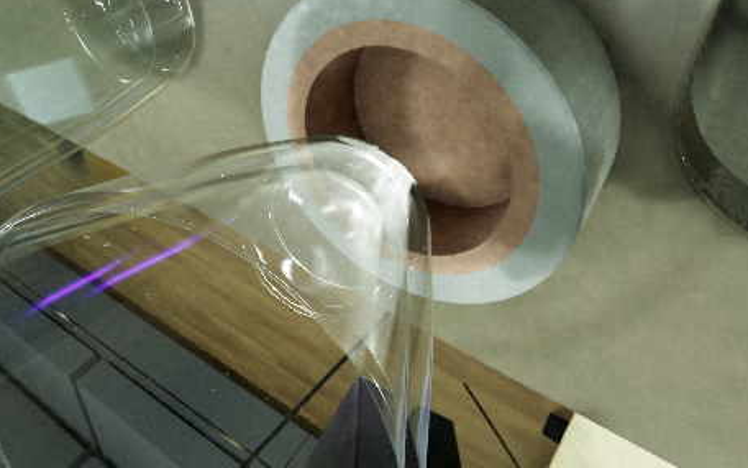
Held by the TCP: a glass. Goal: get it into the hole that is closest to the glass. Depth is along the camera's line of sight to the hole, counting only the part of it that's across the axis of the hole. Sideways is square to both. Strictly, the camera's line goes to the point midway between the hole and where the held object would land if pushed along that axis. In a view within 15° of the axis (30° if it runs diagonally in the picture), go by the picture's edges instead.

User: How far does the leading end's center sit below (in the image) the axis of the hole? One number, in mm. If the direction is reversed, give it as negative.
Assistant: +1.2
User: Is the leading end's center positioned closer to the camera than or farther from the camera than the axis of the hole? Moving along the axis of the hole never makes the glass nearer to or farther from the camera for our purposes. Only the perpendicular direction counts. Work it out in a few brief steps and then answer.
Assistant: Leading end at (343, 217), hole at (398, 158)
Gap along the axis ≈ 11.5 mm
Pushed straight in, it lands at (367, 194)
Its miss has a component of 47.8 px farther from the camera
Scale that way ≈ 2.64 px/mm
Offset = 47.8 / 2.64 = 18.1 mm
Final answer: farther
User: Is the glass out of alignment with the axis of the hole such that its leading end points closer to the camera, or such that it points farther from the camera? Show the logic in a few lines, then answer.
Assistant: If it were straight, the glass would be seen about 51° from end-on
It's seen about 34° from end-on
Its rear end leans 51 - 34 = 17° closer to the camera, so its leading end points farther from the camera
Final answer: farther
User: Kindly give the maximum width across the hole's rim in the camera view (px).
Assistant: 238 px
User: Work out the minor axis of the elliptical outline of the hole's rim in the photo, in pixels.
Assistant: 174 px
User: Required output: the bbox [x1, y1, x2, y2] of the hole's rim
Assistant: [305, 45, 511, 255]
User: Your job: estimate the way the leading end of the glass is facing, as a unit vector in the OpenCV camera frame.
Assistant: [0.32, -0.31, 0.90]
